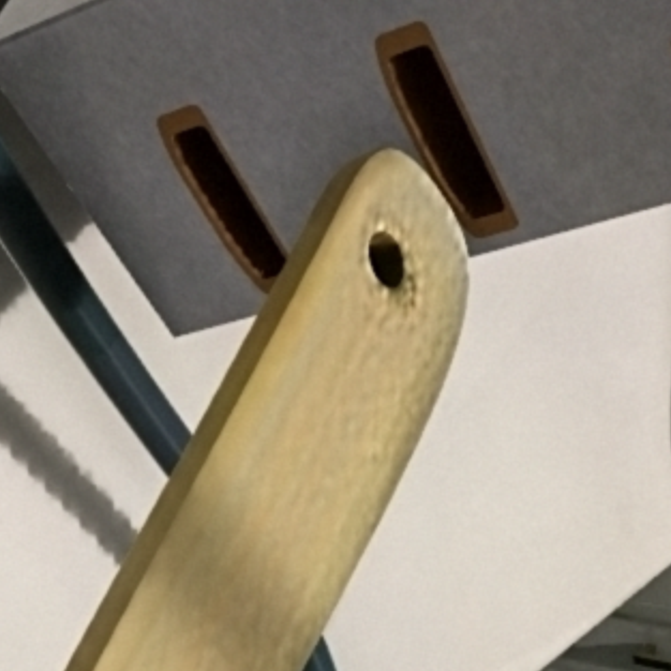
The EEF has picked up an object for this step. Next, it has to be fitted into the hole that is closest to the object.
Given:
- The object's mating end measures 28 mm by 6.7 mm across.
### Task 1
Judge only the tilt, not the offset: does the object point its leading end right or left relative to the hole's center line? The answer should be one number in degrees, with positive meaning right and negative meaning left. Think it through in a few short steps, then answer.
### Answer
Leading end at [425, 196]
50 mm back along its center line: [292, 467]
If it were straight, that would be at [355, 460]
The difference has a component of 60.3 px left
At about 8.76 px/mm, that's 60.3 / 8.76 = 6.9 mm
Its tail end leans asin(6.9 / 50) = 8° that way, so its leading end points right
So: +8
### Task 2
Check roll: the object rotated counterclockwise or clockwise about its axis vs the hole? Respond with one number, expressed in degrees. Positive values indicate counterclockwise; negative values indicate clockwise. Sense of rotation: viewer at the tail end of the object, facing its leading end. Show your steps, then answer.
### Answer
Across its leading end, its midline runs from [397, 154] to [452, 237]
Matched to the hole, that would run from [403, 152] to [446, 238]
So it's rolled about 7° counterclockwise
So: +7
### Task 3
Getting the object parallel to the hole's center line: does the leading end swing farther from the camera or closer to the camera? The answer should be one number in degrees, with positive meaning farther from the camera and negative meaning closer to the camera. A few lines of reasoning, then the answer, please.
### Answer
If it were straight, the object would be seen about 37° from end-on
It's seen about 43° from end-on
Its tail end leans 43 - 37 = 6° farther from the camera, so its leading end points closer to the camera
So: +6
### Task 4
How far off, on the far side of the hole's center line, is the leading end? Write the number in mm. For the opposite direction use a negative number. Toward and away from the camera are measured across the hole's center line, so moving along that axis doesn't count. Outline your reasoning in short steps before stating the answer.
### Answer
Leading end at [425, 196], hole at [445, 137]
Gap along the axis ≈ 13.6 mm
Pushed straight in, it lands at [440, 139]
Its miss has a component of 2.4 px farther from the camera
Scale that way ≈ 6.07 px/mm
Offset = 2.4 / 6.07 = 0.4 mm
So: +0.4
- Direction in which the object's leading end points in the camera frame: [0.37, -0.75, 0.55]
